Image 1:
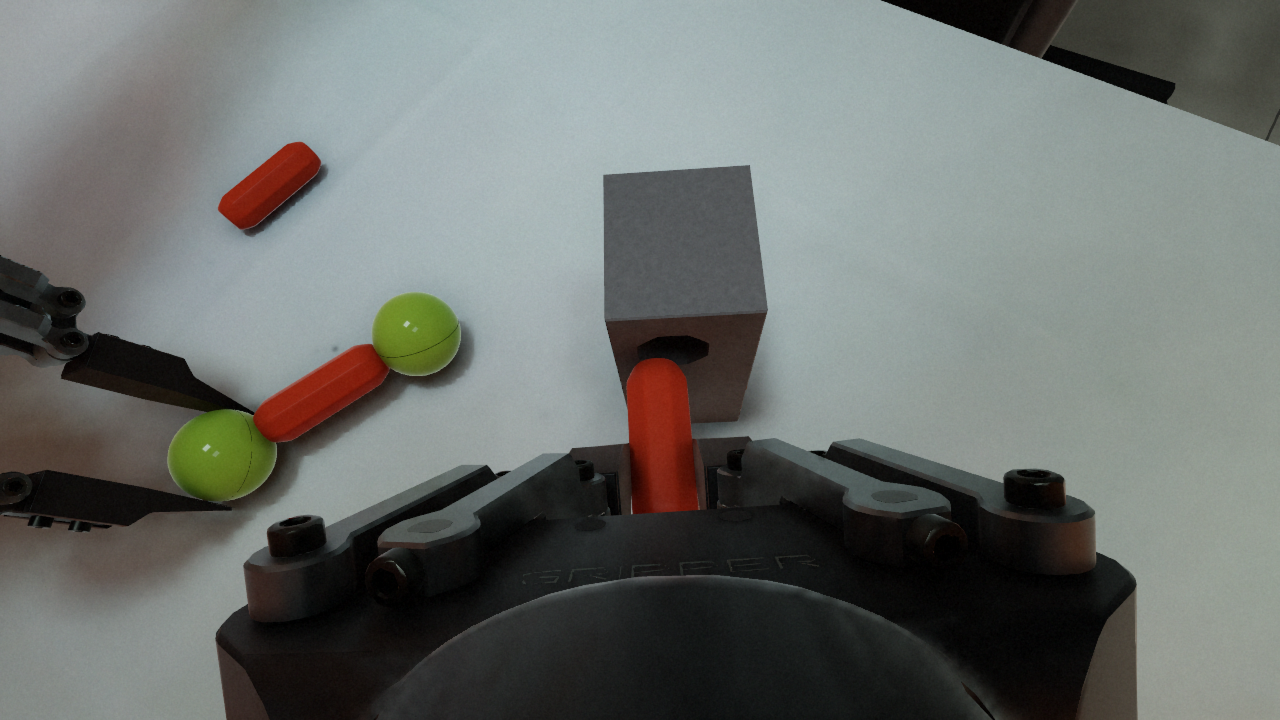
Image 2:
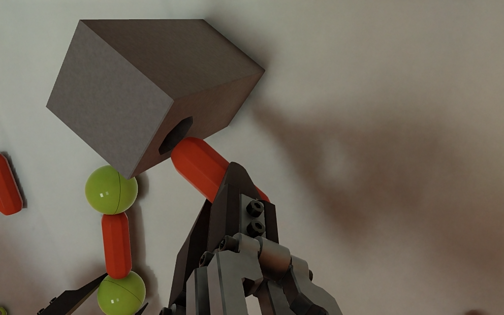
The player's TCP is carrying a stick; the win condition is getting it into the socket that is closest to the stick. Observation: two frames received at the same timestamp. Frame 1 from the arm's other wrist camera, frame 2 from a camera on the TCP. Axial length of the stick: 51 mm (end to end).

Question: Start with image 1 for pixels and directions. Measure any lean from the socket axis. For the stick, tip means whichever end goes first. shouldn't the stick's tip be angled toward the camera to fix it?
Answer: yes

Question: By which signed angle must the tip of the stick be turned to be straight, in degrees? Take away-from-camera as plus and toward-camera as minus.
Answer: -4°

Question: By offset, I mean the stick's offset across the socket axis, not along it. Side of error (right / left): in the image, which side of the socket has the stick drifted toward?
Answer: Left

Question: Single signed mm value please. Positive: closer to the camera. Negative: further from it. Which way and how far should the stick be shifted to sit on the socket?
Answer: 3.5

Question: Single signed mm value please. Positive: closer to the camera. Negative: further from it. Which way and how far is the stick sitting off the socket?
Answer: -3.5
